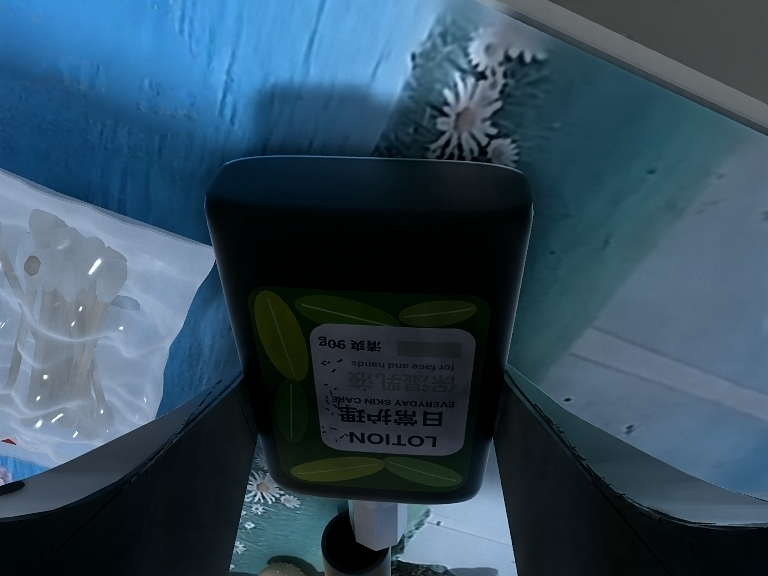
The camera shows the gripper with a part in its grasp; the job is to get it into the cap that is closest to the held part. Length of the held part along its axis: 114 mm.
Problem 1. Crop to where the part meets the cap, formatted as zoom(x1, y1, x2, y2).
zoom(250, 376, 450, 576)
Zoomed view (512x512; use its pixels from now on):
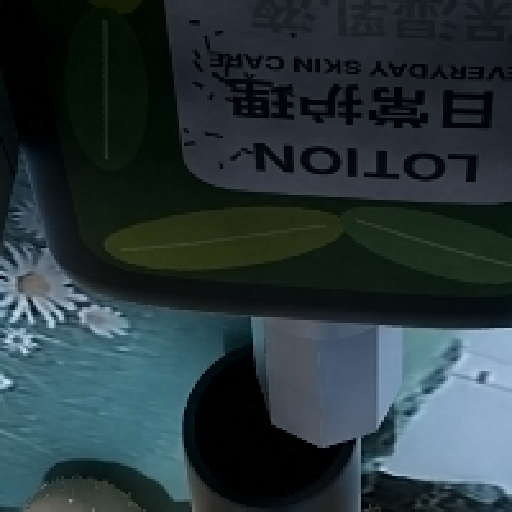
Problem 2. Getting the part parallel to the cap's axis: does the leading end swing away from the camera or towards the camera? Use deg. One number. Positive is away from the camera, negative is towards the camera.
0
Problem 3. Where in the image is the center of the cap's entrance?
[270, 421]
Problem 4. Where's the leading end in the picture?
[328, 377]
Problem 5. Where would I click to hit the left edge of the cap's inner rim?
[193, 426]
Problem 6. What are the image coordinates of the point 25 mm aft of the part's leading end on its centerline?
[325, 252]
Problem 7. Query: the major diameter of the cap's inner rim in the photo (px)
155
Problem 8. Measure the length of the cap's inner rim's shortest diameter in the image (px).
144
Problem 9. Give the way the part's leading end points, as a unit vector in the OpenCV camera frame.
[0.01, 0.77, 0.64]
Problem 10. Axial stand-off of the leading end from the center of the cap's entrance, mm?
9.4 mm
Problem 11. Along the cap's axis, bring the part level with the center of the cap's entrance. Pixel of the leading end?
[330, 419]
